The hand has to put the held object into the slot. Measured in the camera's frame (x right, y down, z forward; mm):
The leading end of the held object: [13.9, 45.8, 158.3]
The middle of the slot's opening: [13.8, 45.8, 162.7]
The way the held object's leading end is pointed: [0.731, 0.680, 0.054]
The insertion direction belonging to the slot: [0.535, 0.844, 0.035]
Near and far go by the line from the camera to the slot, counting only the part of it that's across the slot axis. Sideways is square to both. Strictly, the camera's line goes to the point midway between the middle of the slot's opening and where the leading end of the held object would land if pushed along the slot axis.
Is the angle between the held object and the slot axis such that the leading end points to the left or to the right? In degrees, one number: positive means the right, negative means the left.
15

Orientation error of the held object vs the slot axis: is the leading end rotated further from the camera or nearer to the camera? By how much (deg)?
0°

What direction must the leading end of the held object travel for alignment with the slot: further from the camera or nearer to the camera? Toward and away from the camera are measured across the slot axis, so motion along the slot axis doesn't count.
further
